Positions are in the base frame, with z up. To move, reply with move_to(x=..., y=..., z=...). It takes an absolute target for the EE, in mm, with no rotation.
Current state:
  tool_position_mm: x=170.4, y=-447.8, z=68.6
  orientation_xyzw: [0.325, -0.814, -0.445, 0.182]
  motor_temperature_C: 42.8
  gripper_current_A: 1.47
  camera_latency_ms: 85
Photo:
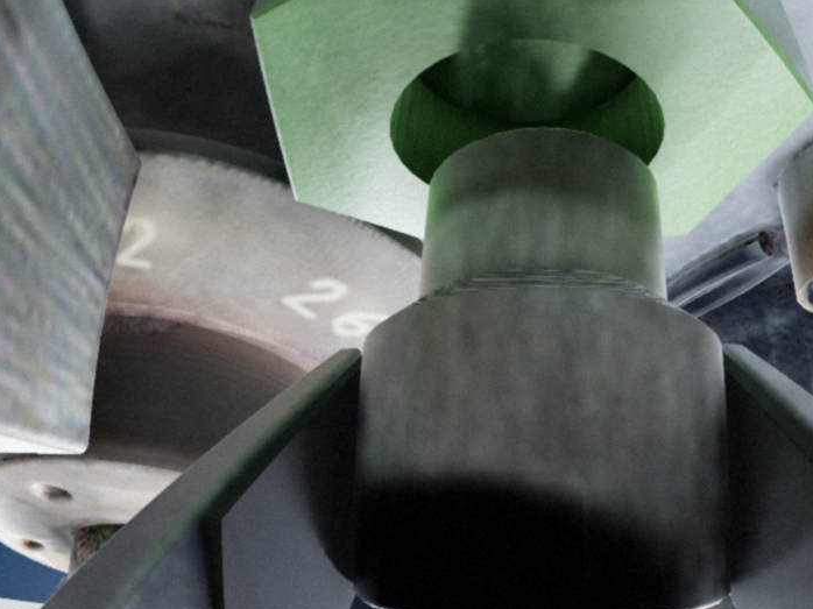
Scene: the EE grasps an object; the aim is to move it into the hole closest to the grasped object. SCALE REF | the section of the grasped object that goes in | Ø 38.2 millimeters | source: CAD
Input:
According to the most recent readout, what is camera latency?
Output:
85 ms
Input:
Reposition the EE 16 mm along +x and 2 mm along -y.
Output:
move_to(x=186.4, y=-449.8, z=68.6)
